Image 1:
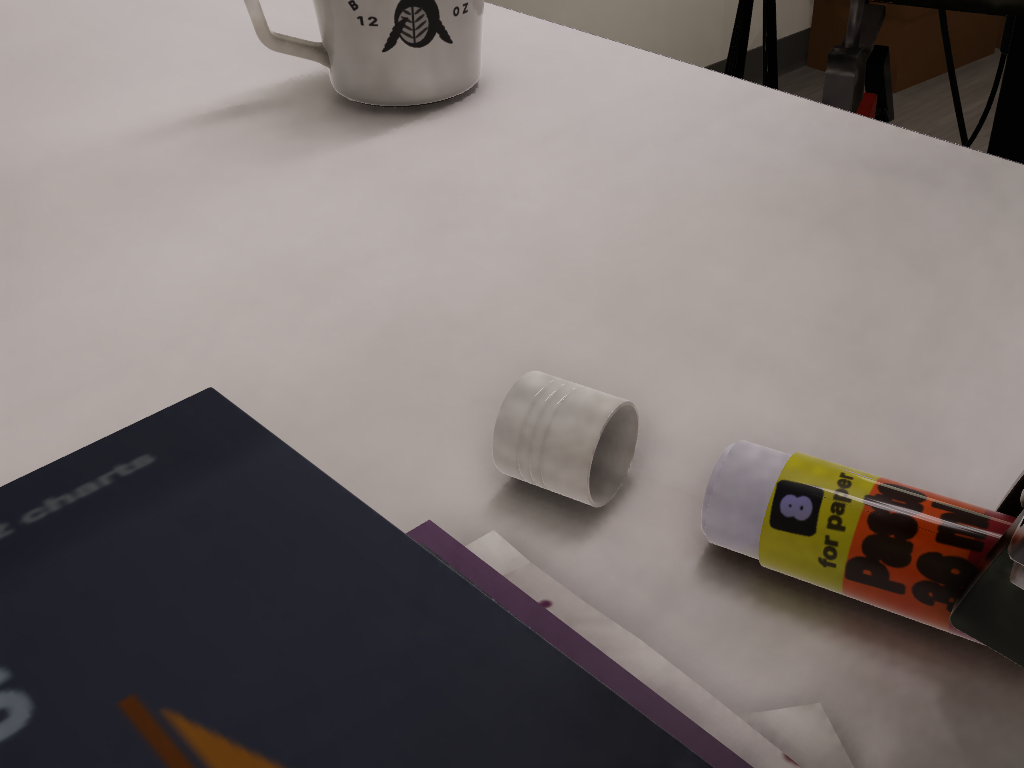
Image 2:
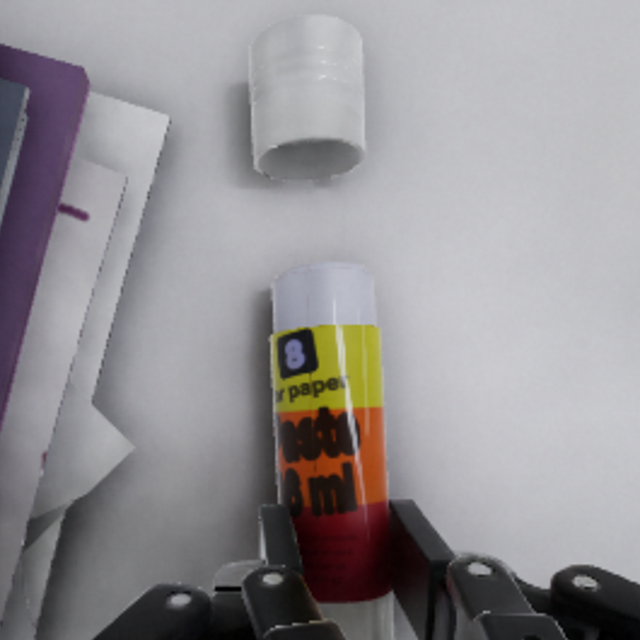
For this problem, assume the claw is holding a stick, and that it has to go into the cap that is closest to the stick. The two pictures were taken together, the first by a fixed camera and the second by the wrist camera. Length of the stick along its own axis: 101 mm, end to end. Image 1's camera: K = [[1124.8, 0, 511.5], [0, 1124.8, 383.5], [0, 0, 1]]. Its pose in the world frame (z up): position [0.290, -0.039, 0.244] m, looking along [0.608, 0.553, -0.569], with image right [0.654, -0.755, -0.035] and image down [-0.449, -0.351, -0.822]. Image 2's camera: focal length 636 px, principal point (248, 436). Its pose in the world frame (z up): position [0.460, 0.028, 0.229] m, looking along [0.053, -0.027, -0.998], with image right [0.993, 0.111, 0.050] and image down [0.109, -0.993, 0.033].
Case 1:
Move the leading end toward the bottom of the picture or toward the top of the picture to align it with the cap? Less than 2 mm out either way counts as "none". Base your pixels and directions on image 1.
none
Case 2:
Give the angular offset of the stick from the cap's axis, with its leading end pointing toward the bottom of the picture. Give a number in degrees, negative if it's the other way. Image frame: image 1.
1
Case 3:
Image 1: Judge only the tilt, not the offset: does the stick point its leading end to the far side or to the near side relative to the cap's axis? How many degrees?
0°
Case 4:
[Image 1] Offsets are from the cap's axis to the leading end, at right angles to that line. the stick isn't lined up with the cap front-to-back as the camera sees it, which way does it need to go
forward, toward the camera
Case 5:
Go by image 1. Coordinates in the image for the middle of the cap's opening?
(614, 454)
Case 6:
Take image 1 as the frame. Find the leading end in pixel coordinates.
(719, 488)
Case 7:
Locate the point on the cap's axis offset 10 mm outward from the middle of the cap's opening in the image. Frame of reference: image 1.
(649, 466)
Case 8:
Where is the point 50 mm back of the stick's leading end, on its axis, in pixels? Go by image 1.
(922, 555)
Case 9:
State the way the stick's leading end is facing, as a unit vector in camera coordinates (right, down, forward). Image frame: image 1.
[-0.85, -0.26, 0.45]
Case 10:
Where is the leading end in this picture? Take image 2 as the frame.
(321, 272)
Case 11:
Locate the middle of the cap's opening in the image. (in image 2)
(309, 161)
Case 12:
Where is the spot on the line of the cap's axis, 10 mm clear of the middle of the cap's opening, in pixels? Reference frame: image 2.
(310, 200)
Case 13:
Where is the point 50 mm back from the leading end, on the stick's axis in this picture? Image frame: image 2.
(331, 461)
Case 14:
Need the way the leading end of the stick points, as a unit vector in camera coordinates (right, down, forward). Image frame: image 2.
[-0.05, -1.00, -0.02]
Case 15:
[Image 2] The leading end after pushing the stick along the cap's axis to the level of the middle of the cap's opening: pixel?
(317, 163)
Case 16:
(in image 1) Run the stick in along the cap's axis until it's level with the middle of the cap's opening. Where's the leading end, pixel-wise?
(618, 454)
